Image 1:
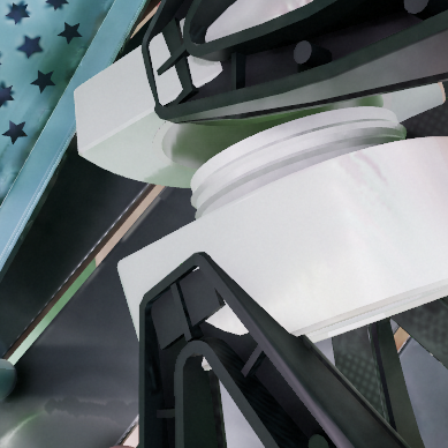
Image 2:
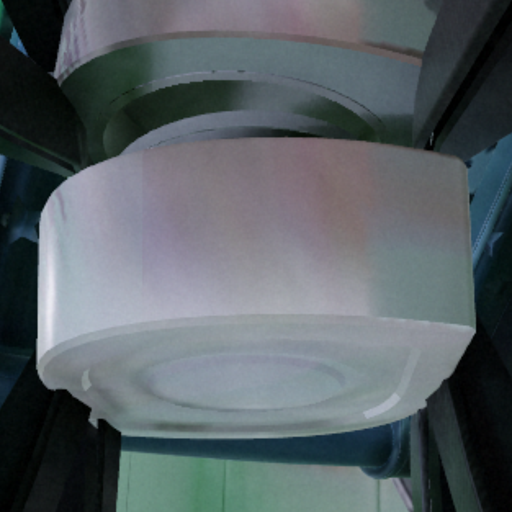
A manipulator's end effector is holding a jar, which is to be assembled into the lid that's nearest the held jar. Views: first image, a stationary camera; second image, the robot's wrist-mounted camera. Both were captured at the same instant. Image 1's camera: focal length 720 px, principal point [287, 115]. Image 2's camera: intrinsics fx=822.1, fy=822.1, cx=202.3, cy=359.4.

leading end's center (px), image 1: [295, 155]
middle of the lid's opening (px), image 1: [274, 130]
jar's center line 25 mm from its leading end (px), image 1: [345, 303]
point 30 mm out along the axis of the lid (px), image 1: [314, 308]
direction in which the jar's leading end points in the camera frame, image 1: [-0.31, -0.89, 0.32]
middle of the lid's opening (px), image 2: [241, 160]
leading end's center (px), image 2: [243, 188]
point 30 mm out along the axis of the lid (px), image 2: [224, 373]
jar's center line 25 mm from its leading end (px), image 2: [247, 369]
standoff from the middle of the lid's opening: 5 mm
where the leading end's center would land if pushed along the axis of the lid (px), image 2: [246, 152]
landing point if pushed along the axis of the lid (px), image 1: [288, 126]

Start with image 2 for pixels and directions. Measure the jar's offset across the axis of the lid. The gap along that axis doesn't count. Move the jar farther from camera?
Yes

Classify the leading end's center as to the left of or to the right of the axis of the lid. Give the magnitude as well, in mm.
right, 1 mm

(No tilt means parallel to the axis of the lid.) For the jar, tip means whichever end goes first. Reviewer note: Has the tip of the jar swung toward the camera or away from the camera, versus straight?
The tip has swung 4° away from the camera.

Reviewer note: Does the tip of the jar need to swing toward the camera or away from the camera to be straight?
The tip needs to swing 4° toward the camera.

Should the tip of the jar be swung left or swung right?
It should be swung right.
